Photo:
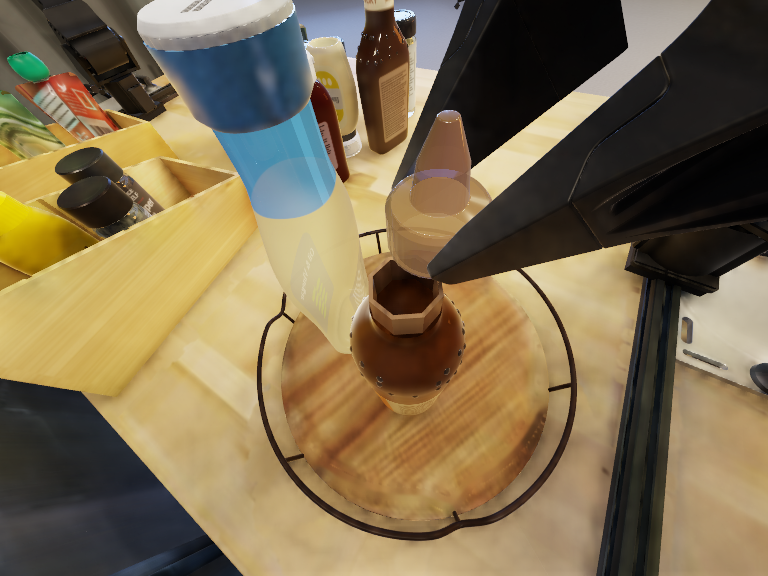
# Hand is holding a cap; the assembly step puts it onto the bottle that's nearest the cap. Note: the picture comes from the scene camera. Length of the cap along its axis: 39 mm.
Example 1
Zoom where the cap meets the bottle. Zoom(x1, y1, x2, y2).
zoom(260, 70, 570, 380)
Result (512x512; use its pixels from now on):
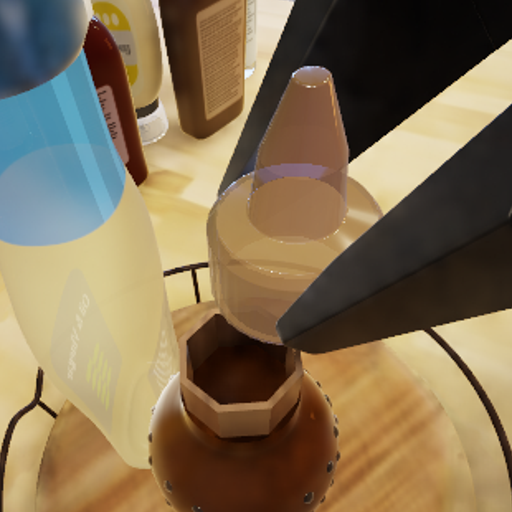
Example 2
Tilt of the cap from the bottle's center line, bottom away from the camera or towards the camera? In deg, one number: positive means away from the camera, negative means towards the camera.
0
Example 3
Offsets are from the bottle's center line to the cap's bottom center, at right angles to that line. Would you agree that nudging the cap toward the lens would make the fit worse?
No
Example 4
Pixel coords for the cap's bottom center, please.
(287, 282)
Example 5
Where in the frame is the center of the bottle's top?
(239, 355)
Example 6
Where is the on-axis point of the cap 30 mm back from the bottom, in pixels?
(303, 141)
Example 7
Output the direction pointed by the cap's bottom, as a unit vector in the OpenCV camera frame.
[0.08, 0.51, 0.85]
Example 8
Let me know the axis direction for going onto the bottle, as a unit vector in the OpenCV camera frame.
[0.08, 0.51, 0.86]
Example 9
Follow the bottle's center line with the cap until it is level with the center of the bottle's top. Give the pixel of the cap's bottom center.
(285, 295)
